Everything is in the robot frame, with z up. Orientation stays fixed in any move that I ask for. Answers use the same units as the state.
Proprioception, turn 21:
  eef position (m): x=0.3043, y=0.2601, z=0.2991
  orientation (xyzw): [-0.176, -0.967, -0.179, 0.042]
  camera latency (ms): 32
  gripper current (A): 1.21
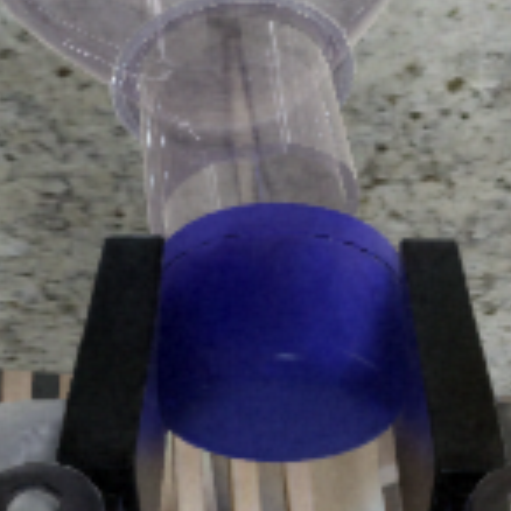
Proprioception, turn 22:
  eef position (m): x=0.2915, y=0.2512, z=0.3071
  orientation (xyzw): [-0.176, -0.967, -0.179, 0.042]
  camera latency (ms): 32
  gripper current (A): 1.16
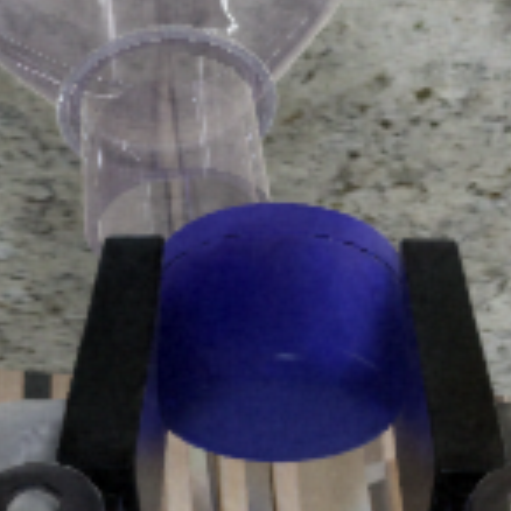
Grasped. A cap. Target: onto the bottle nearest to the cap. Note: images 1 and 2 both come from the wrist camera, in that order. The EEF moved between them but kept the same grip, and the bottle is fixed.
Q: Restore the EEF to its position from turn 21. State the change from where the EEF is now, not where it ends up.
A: x=0.0128, y=0.0089, z=-0.0080
